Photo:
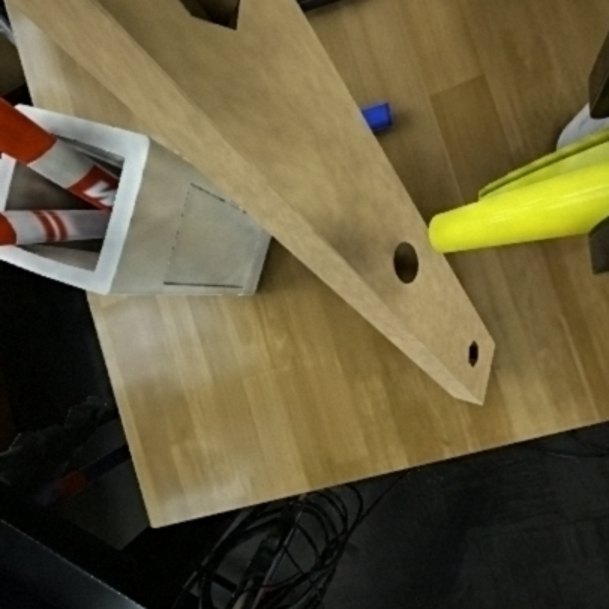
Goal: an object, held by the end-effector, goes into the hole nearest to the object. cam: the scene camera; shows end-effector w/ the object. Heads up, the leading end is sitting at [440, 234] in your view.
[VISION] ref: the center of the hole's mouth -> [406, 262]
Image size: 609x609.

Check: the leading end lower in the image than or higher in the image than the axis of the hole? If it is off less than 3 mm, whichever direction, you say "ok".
higher
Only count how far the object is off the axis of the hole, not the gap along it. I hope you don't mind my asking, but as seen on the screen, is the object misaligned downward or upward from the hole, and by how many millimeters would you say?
Upward, 7 mm
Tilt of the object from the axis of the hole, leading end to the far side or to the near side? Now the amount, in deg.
far side, 9 degrees
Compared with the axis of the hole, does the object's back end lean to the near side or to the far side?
near side
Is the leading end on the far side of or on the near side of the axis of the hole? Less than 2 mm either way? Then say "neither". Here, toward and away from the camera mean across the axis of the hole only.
near side
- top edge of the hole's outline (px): [403, 241]
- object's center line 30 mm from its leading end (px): [570, 203]
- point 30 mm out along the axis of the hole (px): [502, 251]
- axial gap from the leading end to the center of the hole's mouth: 15 mm
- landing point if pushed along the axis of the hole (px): [398, 242]
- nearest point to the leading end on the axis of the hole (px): [447, 257]
